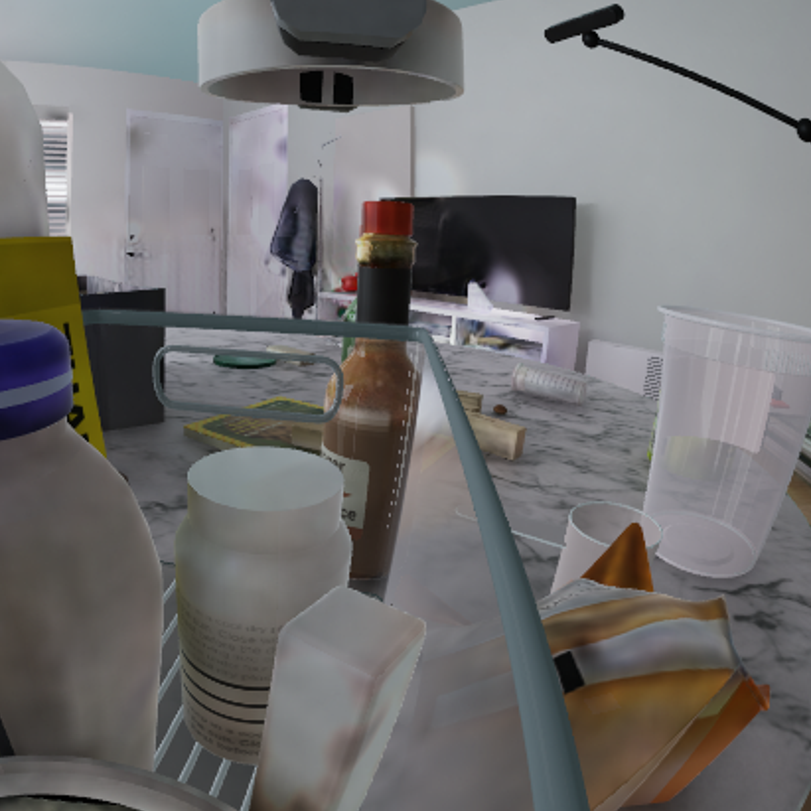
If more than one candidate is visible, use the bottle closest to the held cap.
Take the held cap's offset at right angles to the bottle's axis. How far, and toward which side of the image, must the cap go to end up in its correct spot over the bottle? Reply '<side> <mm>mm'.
left 11.9mm
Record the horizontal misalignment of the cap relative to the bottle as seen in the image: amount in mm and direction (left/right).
11.9 mm right
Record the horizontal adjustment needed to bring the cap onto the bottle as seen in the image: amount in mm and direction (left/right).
11.9 mm left
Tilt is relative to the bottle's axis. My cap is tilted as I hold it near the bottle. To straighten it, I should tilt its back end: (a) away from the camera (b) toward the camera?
a
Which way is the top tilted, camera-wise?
Toward the camera.
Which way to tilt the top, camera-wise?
Away from the camera.
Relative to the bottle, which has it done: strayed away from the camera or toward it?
toward
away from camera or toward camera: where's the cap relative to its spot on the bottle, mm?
toward camera, 34.1 mm
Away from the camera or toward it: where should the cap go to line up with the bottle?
Away from it
